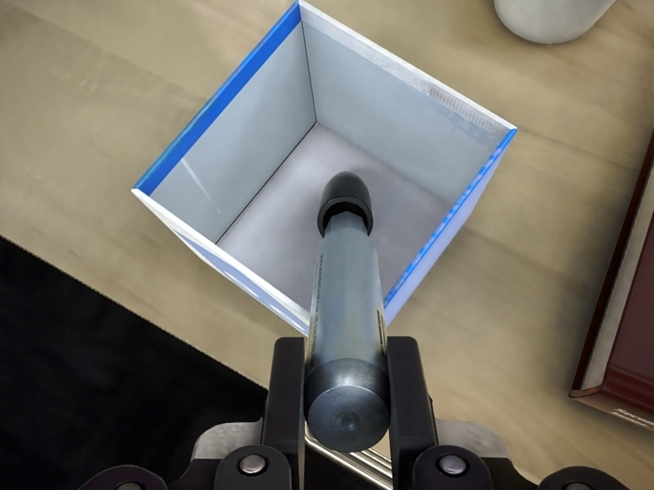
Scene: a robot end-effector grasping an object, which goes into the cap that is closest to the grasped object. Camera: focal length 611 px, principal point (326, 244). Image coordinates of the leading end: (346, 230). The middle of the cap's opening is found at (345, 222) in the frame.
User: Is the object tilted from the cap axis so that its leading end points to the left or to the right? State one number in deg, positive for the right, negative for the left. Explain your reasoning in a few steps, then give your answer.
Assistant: Leading end at (346, 230)
50 mm back along its center line: (346, 285)
If it were straight, that would be at (344, 287)
The difference has a component of 1.3 px to the right
At about 3.17 px/mm, that's 1.3 / 3.17 = 0.4 mm
Its back end leans asin(0.4 / 50) = 0° that way
=> 0

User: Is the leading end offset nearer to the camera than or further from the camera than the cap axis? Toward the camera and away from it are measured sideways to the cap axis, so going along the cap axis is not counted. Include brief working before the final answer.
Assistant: Leading end at (346, 230), cap at (345, 222)
Gap along the axis ≈ 1.6 mm
Pushed straight in, it lands at (346, 229)
Its miss has a component of 6.5 px further from the camera
Scale that way ≈ 2.38 px/mm
Offset = 6.5 / 2.38 = 2.7 mm
=> Further

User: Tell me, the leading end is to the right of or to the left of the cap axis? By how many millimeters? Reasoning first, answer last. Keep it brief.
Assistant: Leading end at (346, 230), cap at (345, 222)
Gap along the axis ≈ 1.6 mm
Pushed straight in, it lands at (346, 229)
Its miss has a component of 1.2 px to the right
Scale that way ≈ 2.54 px/mm
Offset = 1.2 / 2.54 = 0.5 mm
=> Right, 0.5 mm

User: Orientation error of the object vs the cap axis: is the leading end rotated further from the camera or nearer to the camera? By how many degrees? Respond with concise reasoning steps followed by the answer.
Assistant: Leading end at (346, 230)
50 mm back along its center line: (346, 285)
If it were straight, that would be at (344, 287)
The difference has a component of 2.6 px nearer to the camera
At about 2.84 px/mm, that's 2.6 / 2.84 = 0.9 mm
Its back end leans asin(0.9 / 50) = 1° that way, so its leading end points further from the camera
=> Further, 1°

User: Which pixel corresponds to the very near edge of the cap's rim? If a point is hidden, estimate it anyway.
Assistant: (345, 201)

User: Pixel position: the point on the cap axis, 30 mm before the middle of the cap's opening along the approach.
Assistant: (344, 253)

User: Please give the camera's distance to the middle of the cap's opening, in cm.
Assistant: 24.0 cm

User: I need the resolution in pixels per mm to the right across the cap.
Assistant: 2.5

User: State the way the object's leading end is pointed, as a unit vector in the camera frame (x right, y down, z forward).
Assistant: [0.03, -0.37, 0.93]

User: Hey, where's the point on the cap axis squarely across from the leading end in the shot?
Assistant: (345, 224)
